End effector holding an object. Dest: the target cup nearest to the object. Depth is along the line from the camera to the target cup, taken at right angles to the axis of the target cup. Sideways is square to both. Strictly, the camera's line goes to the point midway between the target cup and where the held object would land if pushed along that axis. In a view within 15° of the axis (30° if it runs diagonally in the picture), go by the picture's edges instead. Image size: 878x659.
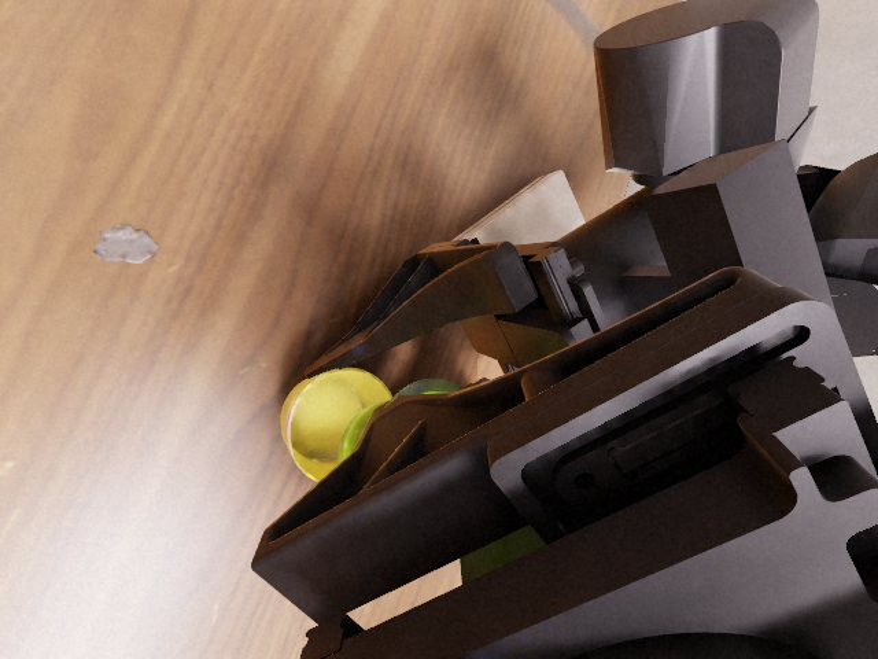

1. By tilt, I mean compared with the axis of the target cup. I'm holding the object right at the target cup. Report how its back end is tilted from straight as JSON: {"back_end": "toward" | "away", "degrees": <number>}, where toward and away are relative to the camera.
{"back_end": "away", "degrees": 4}
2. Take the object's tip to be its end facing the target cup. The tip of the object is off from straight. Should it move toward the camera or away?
away
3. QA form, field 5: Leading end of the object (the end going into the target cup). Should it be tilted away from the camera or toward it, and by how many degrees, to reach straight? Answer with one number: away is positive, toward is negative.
4°
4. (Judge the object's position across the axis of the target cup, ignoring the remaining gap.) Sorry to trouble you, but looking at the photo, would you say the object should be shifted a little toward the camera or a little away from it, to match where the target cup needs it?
toward
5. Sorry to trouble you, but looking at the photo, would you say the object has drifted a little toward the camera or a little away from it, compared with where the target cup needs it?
away
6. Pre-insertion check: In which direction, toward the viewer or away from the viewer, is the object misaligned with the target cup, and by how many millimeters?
Away from the viewer, 6.4 mm
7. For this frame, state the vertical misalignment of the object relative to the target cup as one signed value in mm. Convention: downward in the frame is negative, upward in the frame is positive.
-4.3 mm
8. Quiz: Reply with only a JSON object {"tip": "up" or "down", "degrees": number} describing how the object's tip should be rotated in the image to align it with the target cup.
{"tip": "up", "degrees": 8}
